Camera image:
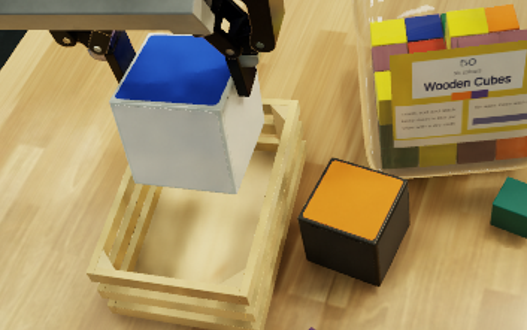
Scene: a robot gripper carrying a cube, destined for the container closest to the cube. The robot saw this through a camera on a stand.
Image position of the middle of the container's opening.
(196, 182)

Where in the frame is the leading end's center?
(200, 152)

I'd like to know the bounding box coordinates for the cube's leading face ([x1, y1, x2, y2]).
[134, 114, 265, 196]

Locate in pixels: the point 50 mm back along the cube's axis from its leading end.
(187, 94)

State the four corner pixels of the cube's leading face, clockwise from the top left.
(169, 114), (265, 121), (237, 196), (134, 184)

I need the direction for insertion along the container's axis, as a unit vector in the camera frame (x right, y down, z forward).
[0.24, 0.59, 0.77]

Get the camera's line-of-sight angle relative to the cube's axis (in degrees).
48°

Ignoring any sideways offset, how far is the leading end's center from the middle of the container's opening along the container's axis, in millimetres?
19.5 mm

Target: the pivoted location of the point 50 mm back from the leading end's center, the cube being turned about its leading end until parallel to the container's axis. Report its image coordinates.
(183, 103)

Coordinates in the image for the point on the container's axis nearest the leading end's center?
(189, 165)

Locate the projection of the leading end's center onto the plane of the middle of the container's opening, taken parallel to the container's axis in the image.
(207, 169)

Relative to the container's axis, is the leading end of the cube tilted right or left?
Left

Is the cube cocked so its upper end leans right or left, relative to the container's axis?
Right

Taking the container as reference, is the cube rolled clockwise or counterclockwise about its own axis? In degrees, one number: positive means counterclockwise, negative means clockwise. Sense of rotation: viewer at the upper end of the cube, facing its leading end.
0

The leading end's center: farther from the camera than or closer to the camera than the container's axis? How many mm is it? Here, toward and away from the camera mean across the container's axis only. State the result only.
Farther, 7.6 mm

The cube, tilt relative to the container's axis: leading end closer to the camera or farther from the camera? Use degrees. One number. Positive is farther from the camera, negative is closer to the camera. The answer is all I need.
-8

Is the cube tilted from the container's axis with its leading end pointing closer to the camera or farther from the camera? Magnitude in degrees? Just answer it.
Closer, 8°

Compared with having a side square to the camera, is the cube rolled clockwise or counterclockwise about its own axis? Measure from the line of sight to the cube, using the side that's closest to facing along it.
Clockwise
